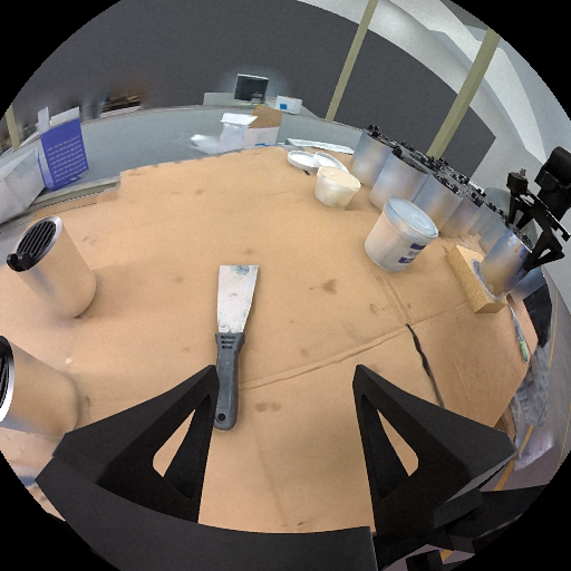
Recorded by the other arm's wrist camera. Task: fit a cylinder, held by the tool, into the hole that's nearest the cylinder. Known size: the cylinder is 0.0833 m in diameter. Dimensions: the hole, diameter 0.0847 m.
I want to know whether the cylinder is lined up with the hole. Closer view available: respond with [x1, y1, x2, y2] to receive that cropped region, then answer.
[430, 200, 560, 330]
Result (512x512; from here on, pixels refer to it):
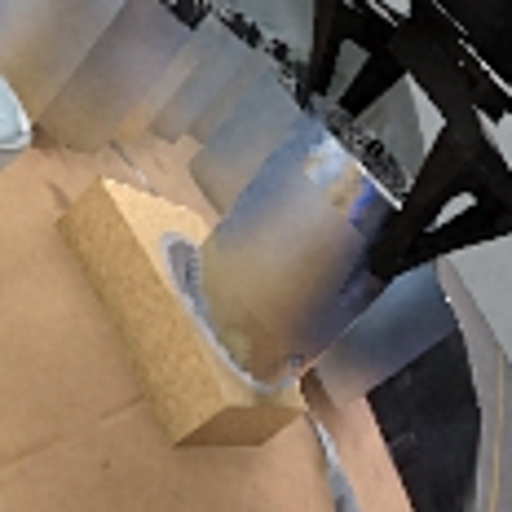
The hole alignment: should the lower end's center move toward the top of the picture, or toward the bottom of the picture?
Up
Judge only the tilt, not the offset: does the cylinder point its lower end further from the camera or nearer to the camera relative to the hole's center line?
Further
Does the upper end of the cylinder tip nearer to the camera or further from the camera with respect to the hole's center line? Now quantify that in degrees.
Nearer, 7°
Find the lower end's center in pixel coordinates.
(243, 318)
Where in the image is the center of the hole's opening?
(222, 308)
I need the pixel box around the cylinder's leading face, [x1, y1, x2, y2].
[184, 254, 297, 388]
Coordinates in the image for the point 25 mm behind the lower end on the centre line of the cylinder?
(273, 285)
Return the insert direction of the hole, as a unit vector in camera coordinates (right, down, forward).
[-0.23, 0.57, 0.79]
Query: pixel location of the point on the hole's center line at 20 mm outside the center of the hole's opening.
(249, 284)
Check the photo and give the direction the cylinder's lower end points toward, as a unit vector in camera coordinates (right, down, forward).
[-0.09, 0.62, 0.78]
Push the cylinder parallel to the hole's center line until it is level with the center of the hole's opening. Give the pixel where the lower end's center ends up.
(233, 327)
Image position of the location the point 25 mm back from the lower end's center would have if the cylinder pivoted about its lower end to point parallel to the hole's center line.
(277, 288)
